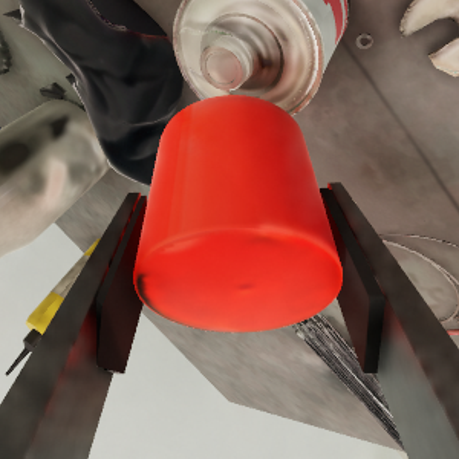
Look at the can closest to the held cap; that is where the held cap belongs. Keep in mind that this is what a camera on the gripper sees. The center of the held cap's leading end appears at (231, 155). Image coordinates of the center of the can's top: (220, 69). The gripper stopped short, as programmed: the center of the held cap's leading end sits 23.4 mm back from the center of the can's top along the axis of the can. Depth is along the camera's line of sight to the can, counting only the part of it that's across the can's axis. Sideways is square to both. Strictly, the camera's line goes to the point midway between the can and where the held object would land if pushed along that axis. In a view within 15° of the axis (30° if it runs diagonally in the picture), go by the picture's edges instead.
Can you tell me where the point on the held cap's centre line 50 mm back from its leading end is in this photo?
(237, 286)
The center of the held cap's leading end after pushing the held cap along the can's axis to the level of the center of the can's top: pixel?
(253, 123)
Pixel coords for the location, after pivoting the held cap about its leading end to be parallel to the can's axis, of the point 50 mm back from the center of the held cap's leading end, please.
(157, 265)
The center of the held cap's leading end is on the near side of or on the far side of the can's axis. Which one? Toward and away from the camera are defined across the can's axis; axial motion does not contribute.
far side
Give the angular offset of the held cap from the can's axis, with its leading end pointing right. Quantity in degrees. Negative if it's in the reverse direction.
-23
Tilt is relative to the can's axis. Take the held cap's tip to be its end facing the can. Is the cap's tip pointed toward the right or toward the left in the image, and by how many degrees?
Toward the left, 23°
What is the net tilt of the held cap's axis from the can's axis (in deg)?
26°
